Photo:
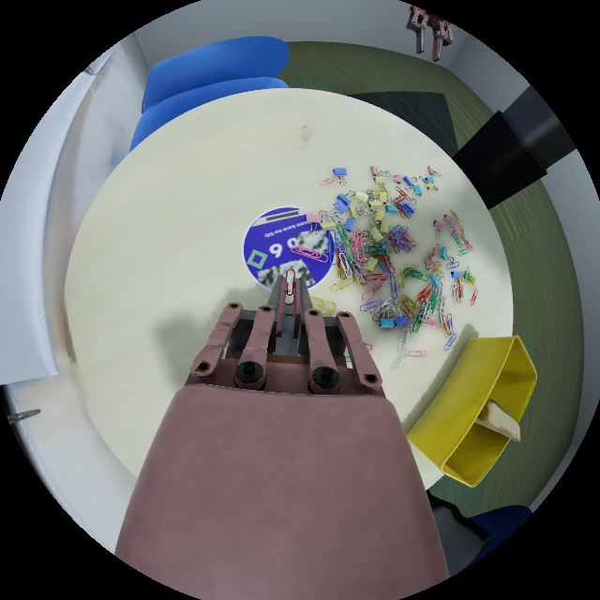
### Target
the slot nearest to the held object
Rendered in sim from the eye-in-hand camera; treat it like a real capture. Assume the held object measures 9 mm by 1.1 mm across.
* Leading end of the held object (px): (288, 305)
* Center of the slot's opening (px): (290, 315)
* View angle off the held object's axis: 61°
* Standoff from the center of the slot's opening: 10.5 mm
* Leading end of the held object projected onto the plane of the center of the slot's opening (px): (287, 315)
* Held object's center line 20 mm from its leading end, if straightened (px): (290, 284)
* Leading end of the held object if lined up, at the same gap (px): (291, 304)
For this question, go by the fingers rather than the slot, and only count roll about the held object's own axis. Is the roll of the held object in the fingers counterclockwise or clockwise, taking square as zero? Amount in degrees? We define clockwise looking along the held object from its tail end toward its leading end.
Unclear from this view: probably between 4° clockwise and 41° counterclockwise. A closer look or another angle would help.
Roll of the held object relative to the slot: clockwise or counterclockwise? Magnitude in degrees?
Can't tell exactly from this view: probably between 33° clockwise and 12° counterclockwise. I'd look again from closer, or from another side.
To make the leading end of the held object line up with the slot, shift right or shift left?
Right
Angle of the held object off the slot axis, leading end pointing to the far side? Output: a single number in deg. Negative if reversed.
0
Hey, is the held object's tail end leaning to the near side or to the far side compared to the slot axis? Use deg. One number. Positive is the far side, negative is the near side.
0
